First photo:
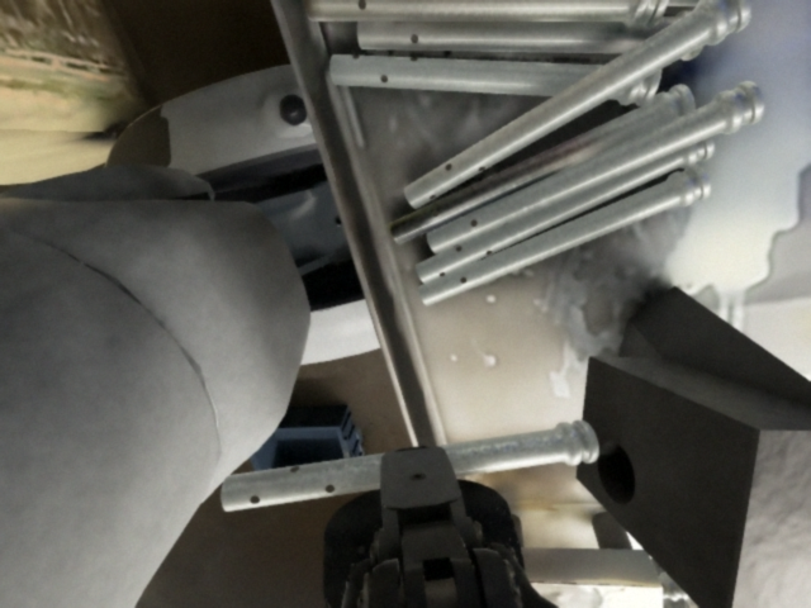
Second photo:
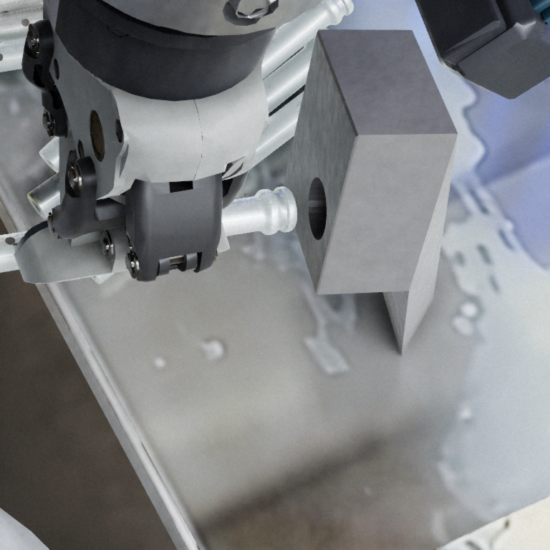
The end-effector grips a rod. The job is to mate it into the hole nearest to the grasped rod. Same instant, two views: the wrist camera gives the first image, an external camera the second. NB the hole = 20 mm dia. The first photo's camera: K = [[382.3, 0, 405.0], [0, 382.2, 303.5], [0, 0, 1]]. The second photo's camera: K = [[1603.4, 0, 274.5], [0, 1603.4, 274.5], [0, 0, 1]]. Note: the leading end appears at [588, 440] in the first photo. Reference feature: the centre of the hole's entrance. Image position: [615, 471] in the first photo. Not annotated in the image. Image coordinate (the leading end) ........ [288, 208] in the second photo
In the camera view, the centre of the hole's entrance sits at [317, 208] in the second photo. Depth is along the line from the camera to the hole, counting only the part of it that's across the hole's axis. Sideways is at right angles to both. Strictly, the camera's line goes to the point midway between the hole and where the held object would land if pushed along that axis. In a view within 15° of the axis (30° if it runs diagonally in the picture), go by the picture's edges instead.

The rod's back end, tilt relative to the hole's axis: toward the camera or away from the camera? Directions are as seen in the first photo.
away
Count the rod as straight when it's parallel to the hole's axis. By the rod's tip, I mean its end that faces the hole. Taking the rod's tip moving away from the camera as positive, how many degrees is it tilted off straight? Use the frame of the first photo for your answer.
-5°
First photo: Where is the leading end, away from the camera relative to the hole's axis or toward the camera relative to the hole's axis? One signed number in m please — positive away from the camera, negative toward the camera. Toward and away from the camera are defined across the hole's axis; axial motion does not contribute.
+0.0025
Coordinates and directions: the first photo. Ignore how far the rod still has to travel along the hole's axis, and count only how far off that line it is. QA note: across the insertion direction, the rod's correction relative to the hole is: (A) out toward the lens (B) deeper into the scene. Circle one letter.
A
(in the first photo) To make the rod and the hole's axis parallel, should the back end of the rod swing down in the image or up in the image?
up
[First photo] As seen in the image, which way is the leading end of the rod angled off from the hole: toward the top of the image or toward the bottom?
top
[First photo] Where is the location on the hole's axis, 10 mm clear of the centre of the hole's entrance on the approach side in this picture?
[587, 471]
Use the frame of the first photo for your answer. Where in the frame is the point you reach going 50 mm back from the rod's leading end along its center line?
[452, 460]
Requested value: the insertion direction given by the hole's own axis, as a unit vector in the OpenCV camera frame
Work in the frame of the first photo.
[0.99, 0.04, 0.10]
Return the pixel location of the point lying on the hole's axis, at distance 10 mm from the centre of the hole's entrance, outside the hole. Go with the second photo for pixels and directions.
[287, 209]
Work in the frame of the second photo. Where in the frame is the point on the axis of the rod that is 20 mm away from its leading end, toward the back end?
[231, 217]
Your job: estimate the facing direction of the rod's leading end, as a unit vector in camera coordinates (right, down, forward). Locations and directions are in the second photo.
[0.92, -0.16, 0.36]
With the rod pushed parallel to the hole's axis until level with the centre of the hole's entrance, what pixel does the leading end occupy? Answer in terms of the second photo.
[307, 208]
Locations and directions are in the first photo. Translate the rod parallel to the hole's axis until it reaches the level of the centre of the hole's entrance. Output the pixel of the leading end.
[605, 440]
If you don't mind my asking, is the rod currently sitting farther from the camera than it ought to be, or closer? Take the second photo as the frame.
farther
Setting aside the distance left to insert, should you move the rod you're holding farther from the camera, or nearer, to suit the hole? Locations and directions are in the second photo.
Nearer
